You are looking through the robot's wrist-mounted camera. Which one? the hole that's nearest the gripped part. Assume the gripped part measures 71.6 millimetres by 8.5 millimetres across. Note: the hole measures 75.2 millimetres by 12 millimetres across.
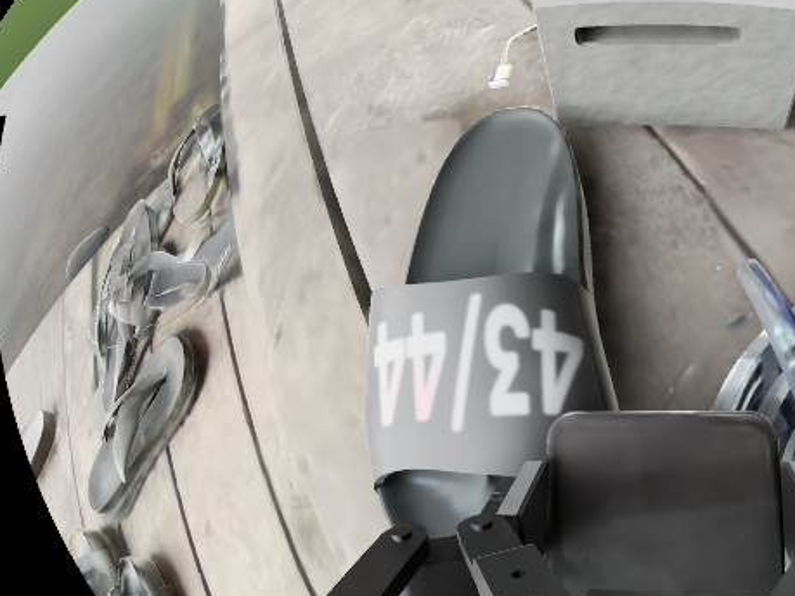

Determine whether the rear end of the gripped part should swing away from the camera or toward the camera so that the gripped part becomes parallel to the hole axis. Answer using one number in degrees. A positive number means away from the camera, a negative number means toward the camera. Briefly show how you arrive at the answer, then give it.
If it were straight, the gripped part would be seen about 77° from end-on
It's seen about 70° from end-on
Its rear end leans 77 - 70 = 7° toward the camera, so its leading end points away from the camera
So: 7

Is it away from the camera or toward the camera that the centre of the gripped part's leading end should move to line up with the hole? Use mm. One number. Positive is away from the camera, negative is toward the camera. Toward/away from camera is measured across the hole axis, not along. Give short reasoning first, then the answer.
Leading end at [662, 412], hole at [659, 34]
Gap along the axis ≈ 171.6 mm
Pushed straight in, it lands at [659, 45]
Its miss has a component of 11.2 px away from the camera
Scale that way ≈ 1.63 px/mm
Offset = 11.2 / 1.63 = 6.9 mm
So: -6.9
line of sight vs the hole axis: 37°
